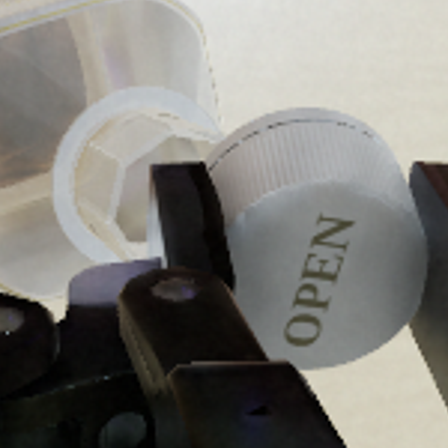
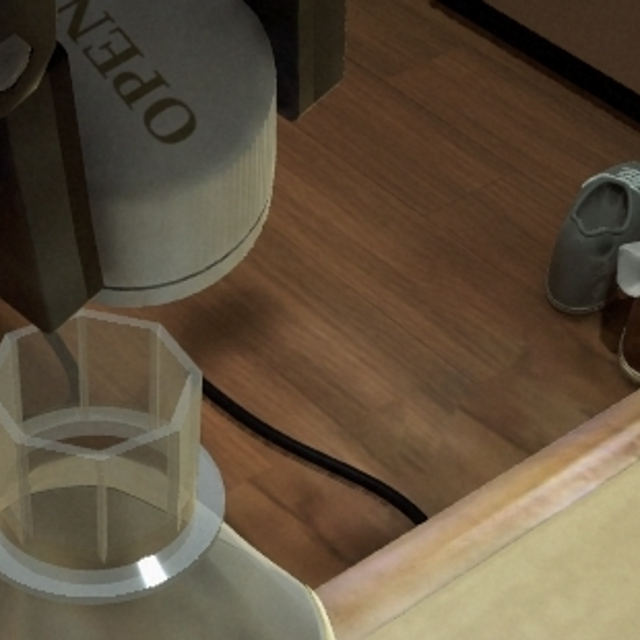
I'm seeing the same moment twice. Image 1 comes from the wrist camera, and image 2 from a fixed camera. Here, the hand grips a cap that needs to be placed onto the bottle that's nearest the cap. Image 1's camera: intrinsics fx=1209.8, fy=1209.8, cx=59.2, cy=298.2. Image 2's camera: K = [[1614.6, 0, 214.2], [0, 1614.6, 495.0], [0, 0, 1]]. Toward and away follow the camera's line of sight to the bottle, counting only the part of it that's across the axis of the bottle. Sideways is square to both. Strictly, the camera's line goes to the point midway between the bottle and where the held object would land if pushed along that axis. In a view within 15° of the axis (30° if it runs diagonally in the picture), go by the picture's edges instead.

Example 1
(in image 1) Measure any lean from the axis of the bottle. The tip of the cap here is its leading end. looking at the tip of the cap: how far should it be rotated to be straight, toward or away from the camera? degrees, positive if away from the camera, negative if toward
-7°
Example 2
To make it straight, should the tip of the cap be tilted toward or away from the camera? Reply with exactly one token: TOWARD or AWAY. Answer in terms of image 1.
TOWARD
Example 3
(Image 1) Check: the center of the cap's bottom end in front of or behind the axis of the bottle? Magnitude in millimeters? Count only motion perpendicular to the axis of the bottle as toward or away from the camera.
6.5 mm behind
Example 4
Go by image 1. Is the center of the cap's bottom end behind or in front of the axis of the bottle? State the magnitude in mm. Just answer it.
6.5 mm behind
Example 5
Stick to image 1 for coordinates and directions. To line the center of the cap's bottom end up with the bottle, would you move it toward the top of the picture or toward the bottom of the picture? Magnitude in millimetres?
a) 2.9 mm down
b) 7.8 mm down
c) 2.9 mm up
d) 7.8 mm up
b
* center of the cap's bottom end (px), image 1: (295, 205)
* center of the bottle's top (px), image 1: (182, 204)
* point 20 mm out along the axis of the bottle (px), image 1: (231, 233)
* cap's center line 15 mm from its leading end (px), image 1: (311, 257)
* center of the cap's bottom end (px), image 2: (131, 182)
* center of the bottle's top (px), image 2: (91, 380)
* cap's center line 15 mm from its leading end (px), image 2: (126, 102)
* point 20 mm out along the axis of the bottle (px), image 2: (87, 240)
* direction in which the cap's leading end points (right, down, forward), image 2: [-0.02, 0.36, 0.93]
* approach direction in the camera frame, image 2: [-0.04, 0.69, 0.73]
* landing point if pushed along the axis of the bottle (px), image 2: (131, 328)
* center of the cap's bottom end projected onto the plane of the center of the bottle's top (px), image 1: (238, 178)
